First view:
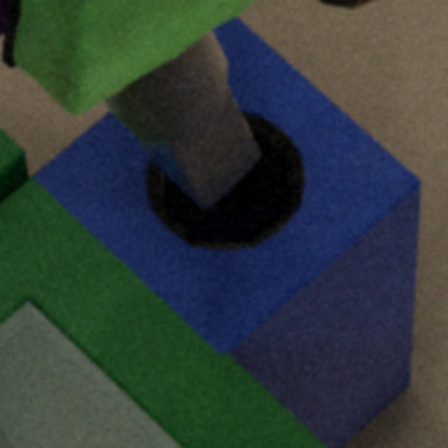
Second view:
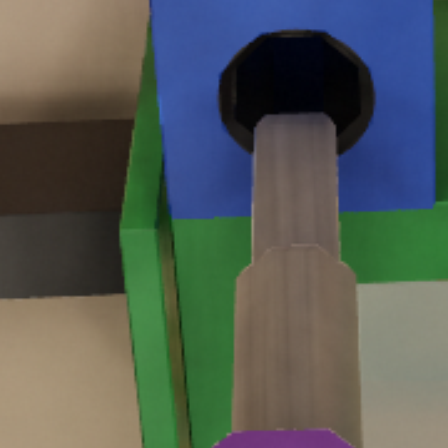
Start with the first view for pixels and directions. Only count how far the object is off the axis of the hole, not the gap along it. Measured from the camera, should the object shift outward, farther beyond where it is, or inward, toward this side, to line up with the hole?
Outward
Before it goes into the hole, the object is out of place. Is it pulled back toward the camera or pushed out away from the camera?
Pulled back
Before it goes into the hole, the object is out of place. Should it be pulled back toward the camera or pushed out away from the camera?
Pushed out
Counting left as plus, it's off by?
1.3 mm
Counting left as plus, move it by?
-1.3 mm
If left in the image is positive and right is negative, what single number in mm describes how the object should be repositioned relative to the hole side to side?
-1.3 mm
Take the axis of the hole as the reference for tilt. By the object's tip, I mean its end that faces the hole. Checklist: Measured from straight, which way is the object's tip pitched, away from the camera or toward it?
The tip is pitched 7° away from the camera.
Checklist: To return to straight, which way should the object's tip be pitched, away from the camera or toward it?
The tip should be pitched 7° toward the camera.
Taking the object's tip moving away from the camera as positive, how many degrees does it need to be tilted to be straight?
-7°
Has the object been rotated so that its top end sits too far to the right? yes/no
no
